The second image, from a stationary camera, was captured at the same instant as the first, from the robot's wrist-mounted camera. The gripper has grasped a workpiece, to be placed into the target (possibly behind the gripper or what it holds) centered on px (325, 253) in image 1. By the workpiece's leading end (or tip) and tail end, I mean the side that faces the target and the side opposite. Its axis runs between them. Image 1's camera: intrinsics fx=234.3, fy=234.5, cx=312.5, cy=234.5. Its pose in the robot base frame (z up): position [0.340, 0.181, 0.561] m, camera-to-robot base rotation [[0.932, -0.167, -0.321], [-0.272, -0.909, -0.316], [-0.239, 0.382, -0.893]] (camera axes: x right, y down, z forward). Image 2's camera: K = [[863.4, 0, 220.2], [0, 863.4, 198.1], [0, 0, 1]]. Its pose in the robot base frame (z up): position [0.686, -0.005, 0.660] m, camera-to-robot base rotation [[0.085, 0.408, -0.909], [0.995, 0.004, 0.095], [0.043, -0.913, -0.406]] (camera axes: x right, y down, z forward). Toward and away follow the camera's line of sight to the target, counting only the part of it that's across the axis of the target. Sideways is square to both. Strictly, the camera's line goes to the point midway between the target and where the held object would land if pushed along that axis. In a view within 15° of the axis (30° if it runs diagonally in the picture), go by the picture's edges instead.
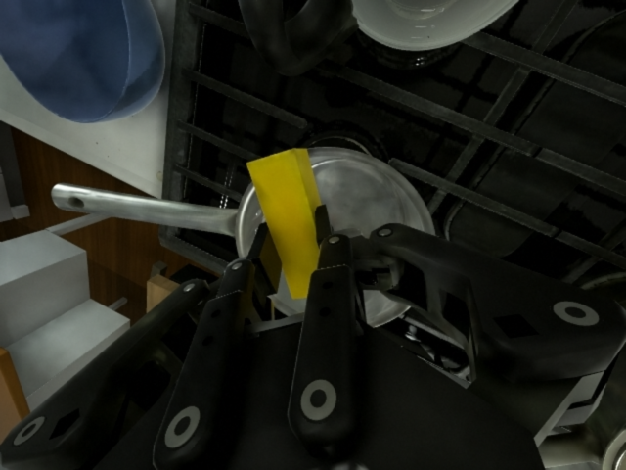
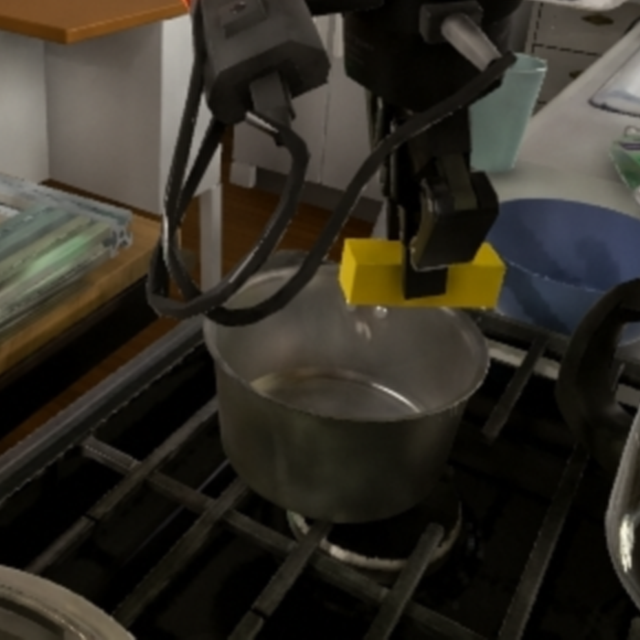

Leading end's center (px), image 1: (304, 219)
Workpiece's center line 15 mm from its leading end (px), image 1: (298, 226)
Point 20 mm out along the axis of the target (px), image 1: (319, 266)
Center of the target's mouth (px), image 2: (343, 331)
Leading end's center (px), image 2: (415, 293)
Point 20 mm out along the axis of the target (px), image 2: (347, 300)
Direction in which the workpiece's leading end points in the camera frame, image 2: [-0.08, 0.89, 0.44]
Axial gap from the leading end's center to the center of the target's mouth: 24.6 mm
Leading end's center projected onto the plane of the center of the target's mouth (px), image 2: (409, 332)
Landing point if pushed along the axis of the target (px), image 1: (313, 208)
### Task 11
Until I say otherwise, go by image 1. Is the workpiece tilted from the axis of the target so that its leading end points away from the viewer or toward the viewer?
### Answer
Away
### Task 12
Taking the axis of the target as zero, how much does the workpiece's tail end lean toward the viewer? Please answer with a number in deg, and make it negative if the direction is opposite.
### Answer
3
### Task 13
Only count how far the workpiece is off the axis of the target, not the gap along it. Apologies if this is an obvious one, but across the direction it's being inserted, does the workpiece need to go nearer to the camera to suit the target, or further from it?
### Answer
further
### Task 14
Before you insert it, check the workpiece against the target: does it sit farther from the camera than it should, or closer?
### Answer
Closer
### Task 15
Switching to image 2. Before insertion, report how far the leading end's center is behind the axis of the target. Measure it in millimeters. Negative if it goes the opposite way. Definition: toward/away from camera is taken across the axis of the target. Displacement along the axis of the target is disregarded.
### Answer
10.3
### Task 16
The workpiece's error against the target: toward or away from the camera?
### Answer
Away
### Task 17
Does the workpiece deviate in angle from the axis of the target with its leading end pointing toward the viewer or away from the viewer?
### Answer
Away
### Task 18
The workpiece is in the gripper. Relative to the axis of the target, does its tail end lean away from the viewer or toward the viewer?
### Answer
Toward
